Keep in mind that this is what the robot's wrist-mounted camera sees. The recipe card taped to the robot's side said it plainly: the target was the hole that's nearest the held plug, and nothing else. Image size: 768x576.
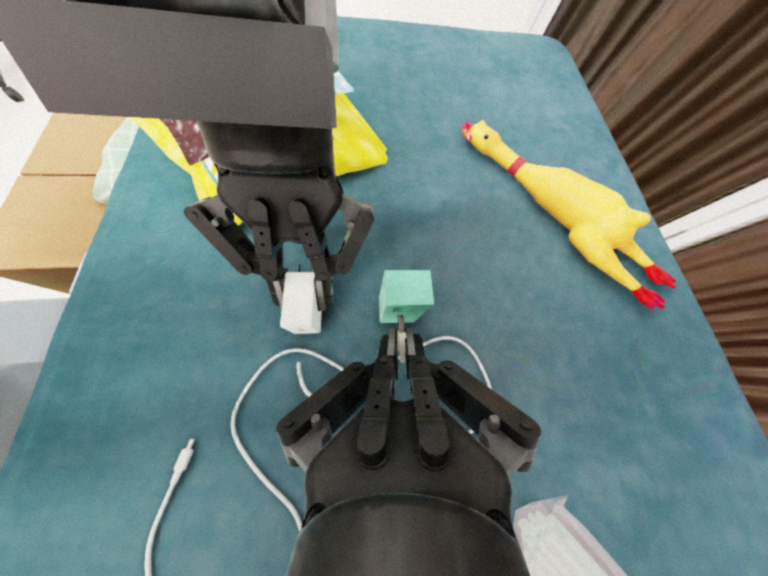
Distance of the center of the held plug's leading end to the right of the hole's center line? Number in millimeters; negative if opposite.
2

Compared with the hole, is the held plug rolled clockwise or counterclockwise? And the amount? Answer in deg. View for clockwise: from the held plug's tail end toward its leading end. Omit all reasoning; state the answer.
Counterclockwise, 4 degrees

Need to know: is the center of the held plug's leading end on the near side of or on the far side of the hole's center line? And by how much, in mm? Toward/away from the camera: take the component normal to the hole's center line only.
Hard to tell from this view: somewhere between 7 mm to the near side and 9 mm to the far side. I'd look again from closer, or from another side.

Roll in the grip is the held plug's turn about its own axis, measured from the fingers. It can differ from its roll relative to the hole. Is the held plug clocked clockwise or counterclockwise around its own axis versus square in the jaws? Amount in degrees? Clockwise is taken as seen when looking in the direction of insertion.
Clockwise, 6 degrees

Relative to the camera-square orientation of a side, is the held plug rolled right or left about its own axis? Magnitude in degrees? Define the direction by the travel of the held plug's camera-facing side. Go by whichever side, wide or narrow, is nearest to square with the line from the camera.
Right, 5 degrees

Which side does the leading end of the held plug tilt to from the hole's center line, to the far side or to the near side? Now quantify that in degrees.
Near side, 20 degrees

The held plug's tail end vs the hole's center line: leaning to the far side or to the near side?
Far side
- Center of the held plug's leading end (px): [400, 316]
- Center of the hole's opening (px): [398, 309]
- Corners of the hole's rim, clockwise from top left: [394, 307], [404, 306], [401, 311], [391, 311]
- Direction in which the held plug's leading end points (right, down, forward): [-0.04, -1.00, -0.03]
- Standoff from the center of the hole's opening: 6 mm
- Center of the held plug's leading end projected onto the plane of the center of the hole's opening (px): [400, 308]
